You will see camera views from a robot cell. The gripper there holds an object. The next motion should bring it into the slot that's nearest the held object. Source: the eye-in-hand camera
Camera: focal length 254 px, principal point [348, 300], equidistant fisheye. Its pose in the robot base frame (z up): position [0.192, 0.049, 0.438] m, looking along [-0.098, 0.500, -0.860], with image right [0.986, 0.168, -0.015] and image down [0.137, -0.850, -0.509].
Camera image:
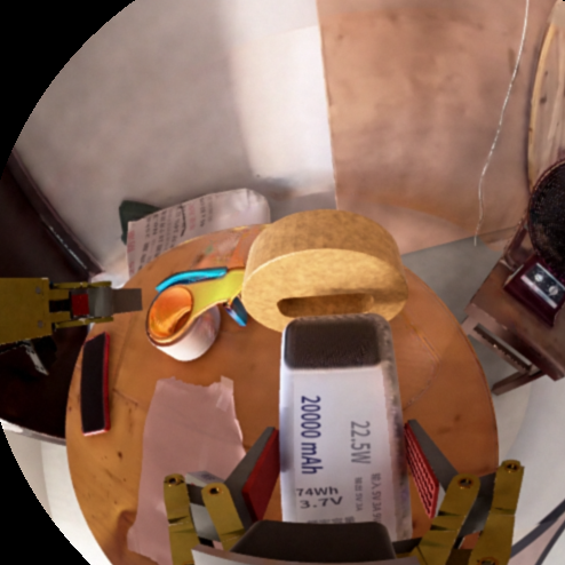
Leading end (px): [336, 320]
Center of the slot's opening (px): [325, 306]
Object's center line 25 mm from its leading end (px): [337, 355]
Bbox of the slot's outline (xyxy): [277, 292, 373, 317]
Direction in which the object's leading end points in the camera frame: [-0.06, -0.85, 0.52]
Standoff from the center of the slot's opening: 18 mm
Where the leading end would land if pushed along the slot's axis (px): [335, 298]
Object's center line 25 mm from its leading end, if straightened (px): [338, 355]
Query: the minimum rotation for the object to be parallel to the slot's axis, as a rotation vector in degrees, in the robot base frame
[1, 0, 1]
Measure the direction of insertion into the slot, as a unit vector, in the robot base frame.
[-0.24, 0.97, 0.00]
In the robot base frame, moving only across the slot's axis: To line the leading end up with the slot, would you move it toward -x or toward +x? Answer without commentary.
-x
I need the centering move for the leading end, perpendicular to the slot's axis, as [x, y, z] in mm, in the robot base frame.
[-7.9, -1.9, -10.1]
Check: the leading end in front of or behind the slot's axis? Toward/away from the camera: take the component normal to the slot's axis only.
In front
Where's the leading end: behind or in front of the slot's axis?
In front
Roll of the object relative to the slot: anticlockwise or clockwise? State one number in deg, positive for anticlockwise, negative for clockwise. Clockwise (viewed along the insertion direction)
0
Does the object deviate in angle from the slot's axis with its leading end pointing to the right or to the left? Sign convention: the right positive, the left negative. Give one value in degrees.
1
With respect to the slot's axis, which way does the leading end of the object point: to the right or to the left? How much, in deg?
1 degree right
